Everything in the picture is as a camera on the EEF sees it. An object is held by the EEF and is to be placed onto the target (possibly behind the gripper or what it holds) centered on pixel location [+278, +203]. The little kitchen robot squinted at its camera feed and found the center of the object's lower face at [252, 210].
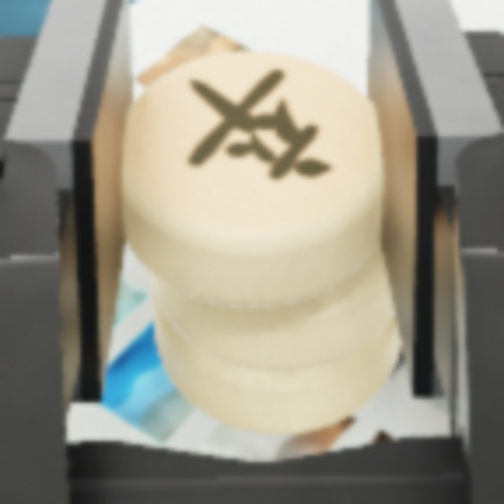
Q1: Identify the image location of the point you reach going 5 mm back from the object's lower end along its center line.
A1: [252, 172]
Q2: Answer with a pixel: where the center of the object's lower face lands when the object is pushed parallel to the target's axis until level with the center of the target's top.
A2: [252, 226]
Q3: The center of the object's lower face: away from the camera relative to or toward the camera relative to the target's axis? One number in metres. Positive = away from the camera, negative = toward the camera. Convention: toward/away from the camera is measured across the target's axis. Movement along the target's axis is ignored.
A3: -0.0029
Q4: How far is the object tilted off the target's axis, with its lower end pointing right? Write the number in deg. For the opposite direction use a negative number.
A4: 0
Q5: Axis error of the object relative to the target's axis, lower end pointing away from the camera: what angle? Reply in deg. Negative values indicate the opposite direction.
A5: -1
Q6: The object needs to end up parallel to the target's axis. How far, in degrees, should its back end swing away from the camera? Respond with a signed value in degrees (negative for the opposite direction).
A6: -1
